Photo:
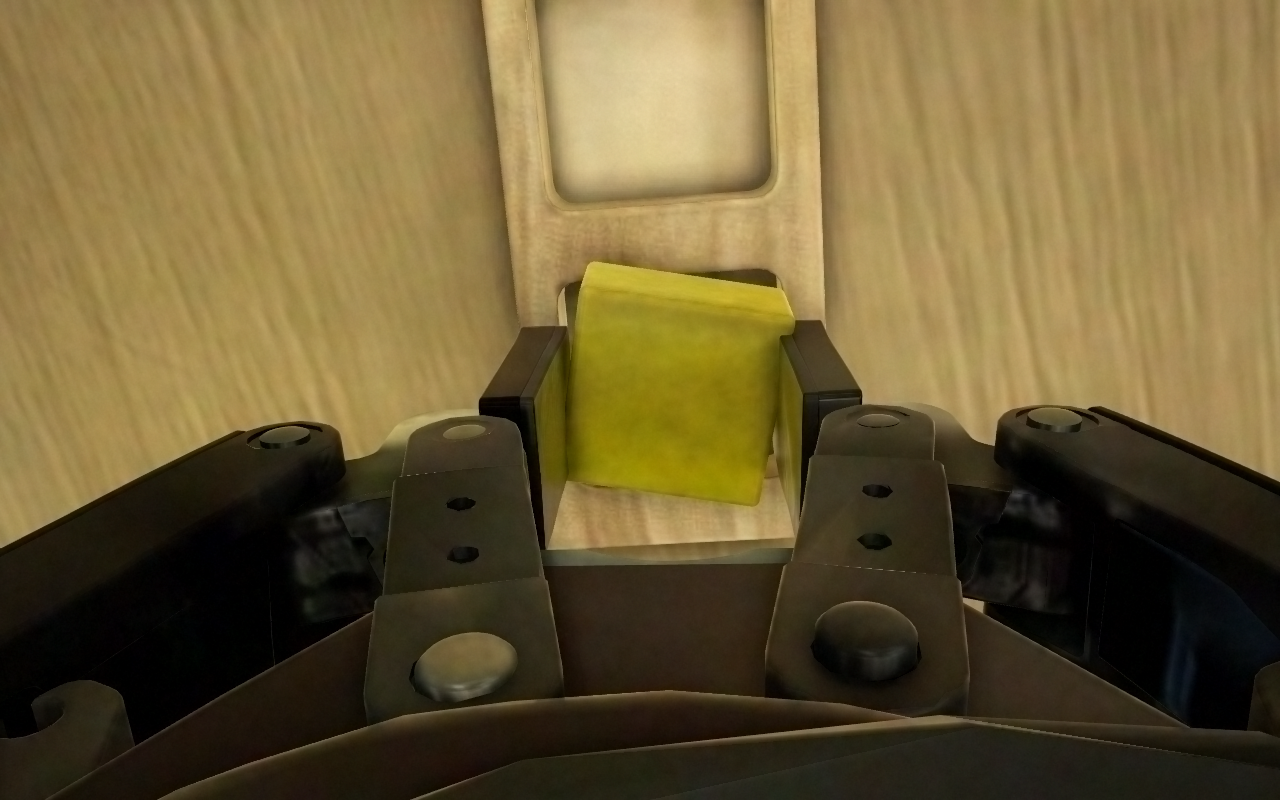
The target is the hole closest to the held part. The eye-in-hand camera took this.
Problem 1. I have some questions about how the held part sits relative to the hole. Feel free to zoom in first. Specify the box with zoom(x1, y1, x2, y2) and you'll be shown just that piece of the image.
zoom(370, 0, 980, 610)
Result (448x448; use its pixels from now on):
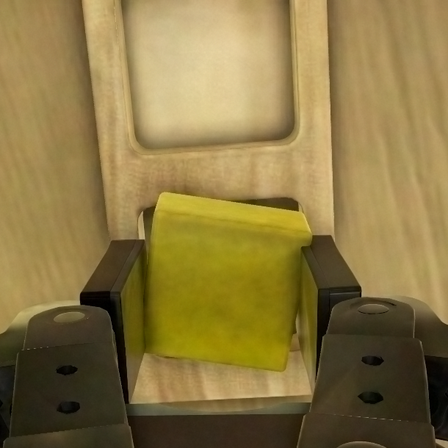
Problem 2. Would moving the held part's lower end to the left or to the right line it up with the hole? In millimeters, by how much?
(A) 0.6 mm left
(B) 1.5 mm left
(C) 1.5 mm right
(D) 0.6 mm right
D
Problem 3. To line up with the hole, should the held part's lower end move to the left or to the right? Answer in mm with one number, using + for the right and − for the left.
0.6
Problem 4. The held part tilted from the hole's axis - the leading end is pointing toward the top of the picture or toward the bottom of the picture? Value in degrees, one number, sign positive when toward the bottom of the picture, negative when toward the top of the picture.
-3.6
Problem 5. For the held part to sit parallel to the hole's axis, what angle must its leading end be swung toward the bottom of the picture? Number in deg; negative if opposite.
3.6
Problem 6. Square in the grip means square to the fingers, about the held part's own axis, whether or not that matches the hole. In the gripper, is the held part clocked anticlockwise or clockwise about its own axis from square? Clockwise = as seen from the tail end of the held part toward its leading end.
Clockwise
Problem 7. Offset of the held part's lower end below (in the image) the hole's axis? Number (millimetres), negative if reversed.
-7.2
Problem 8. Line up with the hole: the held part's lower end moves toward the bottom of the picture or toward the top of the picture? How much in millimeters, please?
7.2 mm down
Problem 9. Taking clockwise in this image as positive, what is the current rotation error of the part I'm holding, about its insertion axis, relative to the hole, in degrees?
+12.3°
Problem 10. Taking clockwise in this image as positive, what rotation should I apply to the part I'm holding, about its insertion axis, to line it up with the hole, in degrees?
-12.3°
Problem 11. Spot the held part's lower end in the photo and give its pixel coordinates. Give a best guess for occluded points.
(222, 268)
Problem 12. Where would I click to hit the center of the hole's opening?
(224, 280)
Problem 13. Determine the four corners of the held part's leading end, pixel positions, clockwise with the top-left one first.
(160, 190), (305, 211), (279, 341), (143, 321)
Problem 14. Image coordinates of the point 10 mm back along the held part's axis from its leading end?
(222, 283)
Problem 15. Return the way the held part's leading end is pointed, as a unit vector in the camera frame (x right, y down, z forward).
[0.03, -0.35, 0.94]
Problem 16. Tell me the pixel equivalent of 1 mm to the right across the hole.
4.1
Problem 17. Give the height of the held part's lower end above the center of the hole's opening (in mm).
15.6
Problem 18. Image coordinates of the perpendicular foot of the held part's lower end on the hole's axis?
(224, 299)
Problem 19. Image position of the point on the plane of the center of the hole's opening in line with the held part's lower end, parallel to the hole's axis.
(222, 251)
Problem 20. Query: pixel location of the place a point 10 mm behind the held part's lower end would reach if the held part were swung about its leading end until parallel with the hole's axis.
(221, 280)
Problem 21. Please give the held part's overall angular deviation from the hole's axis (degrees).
3.6
